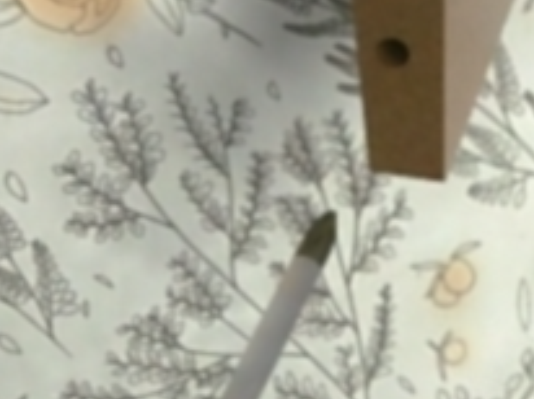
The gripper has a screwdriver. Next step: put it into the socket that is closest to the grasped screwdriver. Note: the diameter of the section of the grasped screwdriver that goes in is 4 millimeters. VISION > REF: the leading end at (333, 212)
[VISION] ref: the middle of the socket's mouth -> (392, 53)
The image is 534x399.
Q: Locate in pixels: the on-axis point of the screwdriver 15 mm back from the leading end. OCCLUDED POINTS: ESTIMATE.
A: (285, 306)

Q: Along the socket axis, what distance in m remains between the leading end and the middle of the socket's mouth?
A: 0.0292 m

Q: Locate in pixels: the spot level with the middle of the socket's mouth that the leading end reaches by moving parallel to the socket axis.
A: (401, 58)

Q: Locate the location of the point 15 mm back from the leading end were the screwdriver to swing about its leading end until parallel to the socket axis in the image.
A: (291, 305)

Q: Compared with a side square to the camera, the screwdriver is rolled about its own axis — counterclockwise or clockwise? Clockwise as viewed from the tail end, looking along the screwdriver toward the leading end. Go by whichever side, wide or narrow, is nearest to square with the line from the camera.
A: Counterclockwise

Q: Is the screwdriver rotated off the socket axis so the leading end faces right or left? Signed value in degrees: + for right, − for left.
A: 2

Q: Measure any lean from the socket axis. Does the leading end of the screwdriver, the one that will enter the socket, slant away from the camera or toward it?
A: toward
